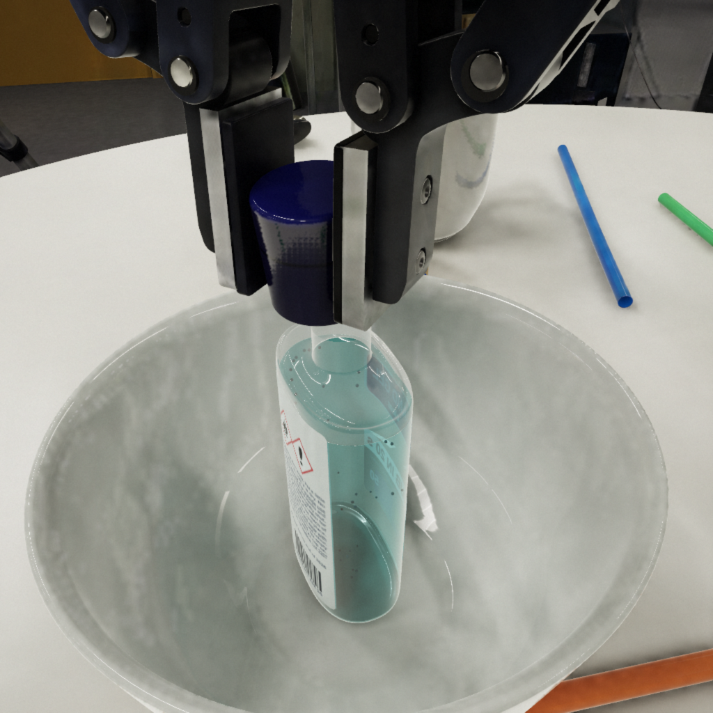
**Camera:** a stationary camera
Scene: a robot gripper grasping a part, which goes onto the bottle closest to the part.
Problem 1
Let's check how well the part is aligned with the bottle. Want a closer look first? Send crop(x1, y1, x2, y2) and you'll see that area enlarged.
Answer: crop(70, 90, 430, 450)
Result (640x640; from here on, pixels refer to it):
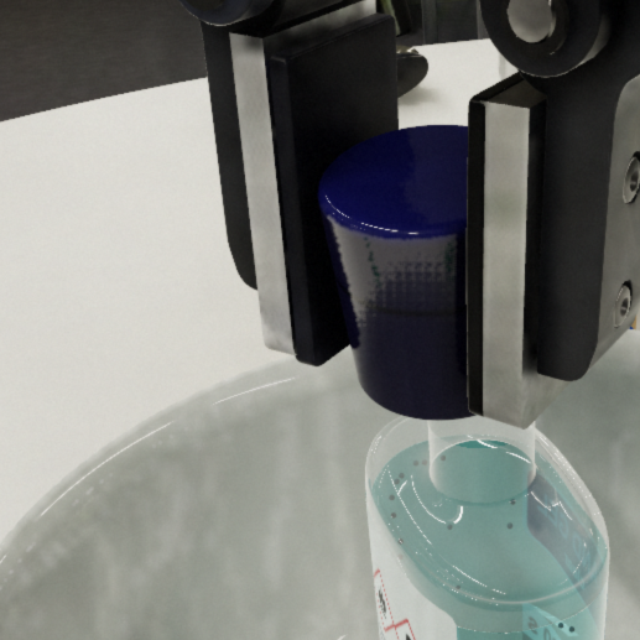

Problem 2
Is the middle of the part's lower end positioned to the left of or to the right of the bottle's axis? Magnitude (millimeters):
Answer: left, 3.7 mm

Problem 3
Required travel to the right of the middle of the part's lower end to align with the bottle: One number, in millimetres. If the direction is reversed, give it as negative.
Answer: +3.7

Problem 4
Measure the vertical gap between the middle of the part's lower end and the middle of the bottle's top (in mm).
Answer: 22.5 mm

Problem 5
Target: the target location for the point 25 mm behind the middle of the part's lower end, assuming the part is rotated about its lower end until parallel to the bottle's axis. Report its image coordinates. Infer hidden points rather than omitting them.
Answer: (441, 172)

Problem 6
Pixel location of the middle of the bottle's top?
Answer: (481, 470)

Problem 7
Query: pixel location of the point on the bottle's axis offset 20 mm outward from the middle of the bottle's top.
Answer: (477, 350)

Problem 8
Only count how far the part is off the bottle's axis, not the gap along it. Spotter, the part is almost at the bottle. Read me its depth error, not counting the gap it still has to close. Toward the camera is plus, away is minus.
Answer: +6.4 mm

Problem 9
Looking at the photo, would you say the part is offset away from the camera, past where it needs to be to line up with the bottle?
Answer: No

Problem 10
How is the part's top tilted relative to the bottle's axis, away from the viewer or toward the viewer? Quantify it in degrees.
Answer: toward, 6.5°

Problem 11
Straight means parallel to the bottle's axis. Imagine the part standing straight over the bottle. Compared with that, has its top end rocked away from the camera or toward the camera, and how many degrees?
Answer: Toward the camera, 6.5 degrees.

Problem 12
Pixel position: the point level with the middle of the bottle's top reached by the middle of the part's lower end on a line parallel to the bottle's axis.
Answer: (456, 498)

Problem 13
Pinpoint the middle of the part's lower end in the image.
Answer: (450, 360)

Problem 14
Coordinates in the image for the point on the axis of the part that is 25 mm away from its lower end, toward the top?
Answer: (426, 184)

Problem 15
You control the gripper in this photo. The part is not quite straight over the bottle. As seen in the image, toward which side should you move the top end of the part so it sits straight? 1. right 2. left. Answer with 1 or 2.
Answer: 1

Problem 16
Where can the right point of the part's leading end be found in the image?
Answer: (543, 352)

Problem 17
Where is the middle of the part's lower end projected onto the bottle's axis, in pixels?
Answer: (477, 334)
